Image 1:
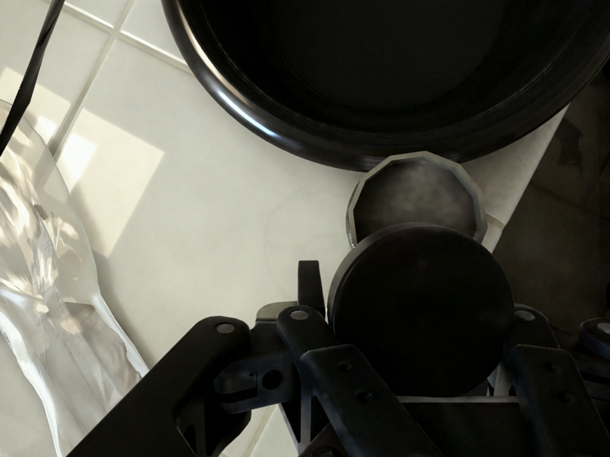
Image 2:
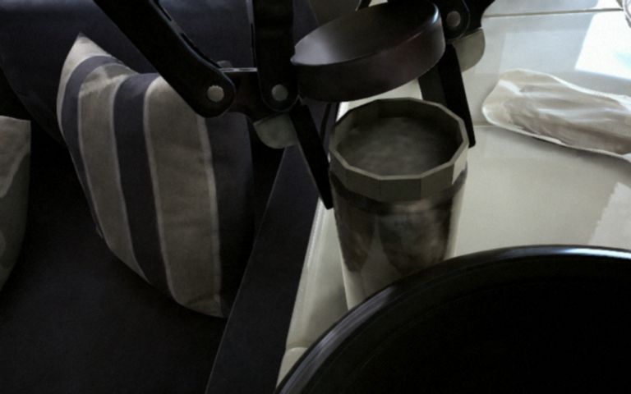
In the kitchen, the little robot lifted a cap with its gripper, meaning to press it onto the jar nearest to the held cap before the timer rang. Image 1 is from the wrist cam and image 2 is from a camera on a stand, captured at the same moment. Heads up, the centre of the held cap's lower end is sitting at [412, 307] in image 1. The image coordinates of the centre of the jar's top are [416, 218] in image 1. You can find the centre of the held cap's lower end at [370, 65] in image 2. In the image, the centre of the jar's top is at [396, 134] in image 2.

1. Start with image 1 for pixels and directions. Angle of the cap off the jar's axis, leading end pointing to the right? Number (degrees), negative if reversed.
-9
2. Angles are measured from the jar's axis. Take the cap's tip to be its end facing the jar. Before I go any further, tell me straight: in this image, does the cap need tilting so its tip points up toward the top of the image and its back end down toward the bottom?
No
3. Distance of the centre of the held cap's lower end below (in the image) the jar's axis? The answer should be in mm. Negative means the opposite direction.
23.7
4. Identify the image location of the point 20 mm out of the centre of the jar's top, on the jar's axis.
[427, 212]
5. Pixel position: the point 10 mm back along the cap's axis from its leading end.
[423, 318]
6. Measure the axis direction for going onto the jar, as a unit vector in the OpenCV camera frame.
[0.10, 0.05, 0.99]
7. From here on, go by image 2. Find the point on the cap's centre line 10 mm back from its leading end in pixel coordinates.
[361, 33]
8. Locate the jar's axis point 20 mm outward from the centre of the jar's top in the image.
[396, 69]
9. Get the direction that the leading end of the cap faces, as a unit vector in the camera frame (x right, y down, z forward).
[0.33, 0.76, 0.57]
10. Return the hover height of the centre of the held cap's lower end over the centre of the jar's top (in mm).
9.6 mm
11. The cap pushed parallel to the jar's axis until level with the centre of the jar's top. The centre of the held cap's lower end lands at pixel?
[371, 92]
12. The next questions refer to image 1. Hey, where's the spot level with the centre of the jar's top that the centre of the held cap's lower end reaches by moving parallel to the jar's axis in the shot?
[408, 303]
